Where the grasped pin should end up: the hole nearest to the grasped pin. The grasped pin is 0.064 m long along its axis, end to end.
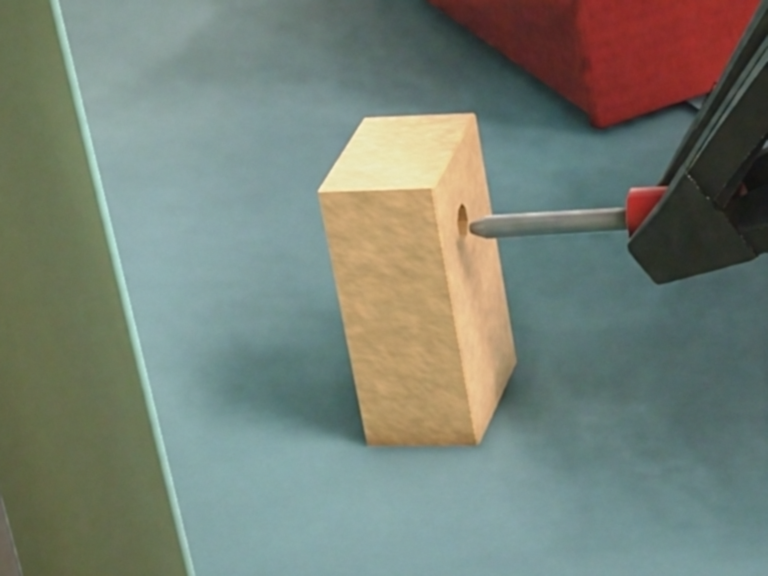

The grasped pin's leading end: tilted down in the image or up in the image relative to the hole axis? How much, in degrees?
1° down

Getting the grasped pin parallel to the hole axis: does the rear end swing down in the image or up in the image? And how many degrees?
1° down

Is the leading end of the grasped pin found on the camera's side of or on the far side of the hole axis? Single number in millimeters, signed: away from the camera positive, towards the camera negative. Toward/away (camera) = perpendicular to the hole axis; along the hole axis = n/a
-8.4

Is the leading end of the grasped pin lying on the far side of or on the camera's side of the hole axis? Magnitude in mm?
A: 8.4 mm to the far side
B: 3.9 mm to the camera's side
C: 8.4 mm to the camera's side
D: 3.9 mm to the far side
C

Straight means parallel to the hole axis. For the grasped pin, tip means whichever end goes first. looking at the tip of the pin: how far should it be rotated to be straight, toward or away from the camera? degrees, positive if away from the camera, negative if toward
+3°

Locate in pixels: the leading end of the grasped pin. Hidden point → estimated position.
(469,228)

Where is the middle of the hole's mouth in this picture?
(462,222)

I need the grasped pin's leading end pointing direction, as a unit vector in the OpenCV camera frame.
[-0.96, 0.05, 0.26]

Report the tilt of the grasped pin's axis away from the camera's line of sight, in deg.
77

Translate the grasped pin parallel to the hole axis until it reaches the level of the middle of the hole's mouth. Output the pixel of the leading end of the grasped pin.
(452,228)

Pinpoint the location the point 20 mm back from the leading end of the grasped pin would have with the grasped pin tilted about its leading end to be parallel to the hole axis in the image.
(553,225)
